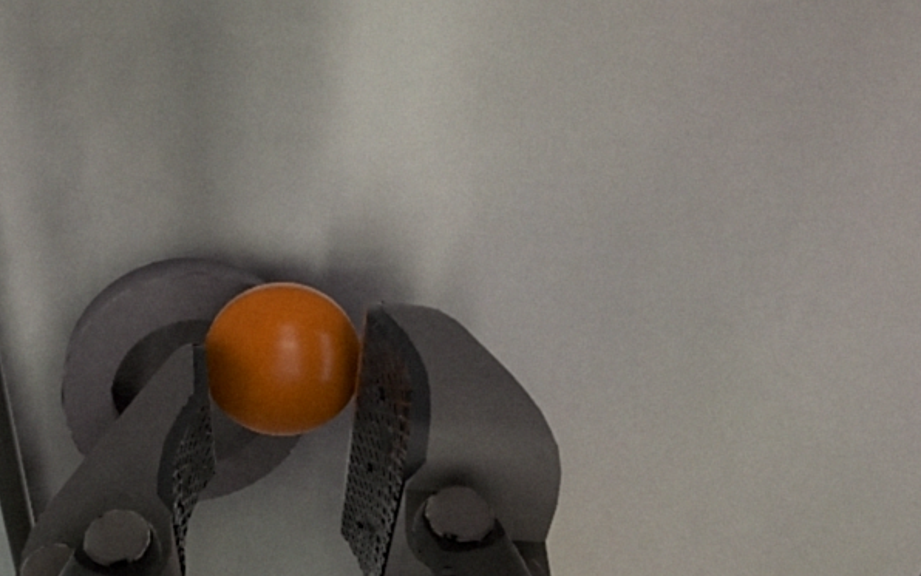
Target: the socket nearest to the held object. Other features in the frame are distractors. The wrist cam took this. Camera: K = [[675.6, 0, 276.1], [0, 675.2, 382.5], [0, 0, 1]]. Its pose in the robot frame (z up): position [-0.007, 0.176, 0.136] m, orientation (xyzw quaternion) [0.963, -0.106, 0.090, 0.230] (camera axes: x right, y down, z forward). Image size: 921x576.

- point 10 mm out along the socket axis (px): (201, 419)
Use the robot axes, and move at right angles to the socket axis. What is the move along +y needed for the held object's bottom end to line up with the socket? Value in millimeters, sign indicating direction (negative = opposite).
-8
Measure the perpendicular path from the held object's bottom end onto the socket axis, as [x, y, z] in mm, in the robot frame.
[-18.5, -8.0, 0.0]
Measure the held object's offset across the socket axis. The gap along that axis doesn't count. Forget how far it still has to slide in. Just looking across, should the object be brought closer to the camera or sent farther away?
farther away
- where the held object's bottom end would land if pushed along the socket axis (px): (275, 341)
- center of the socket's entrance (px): (195, 396)
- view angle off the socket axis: 27°
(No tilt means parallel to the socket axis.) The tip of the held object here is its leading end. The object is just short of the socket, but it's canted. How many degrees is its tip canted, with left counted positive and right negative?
-12°
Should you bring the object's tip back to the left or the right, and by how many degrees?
The left, 12°
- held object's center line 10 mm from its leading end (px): (282, 373)
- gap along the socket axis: 6 mm
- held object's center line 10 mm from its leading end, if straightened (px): (294, 373)
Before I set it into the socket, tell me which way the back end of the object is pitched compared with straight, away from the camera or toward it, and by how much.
Toward the camera by 5°
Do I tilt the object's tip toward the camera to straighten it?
Yes.
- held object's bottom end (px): (282, 352)
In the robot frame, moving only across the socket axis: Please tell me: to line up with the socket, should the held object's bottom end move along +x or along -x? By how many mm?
19 mm -x
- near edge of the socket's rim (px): (163, 326)
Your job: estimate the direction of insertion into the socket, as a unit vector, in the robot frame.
[0.00, 0.00, -1.00]
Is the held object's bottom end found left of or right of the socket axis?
right
